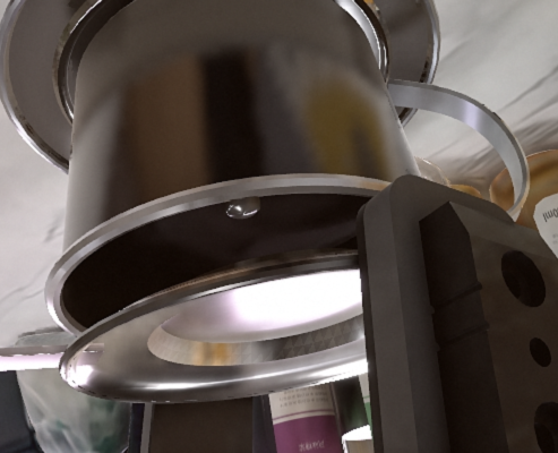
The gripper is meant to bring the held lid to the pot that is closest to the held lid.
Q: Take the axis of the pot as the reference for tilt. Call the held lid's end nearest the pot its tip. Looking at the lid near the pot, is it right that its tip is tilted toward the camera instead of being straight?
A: Yes
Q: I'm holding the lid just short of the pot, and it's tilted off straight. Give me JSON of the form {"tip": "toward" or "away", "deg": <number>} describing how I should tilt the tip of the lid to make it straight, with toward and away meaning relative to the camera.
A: {"tip": "away", "deg": 3}
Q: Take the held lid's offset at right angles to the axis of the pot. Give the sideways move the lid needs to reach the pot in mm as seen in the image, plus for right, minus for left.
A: -3 mm
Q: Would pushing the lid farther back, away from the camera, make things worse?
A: No
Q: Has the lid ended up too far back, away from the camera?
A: No
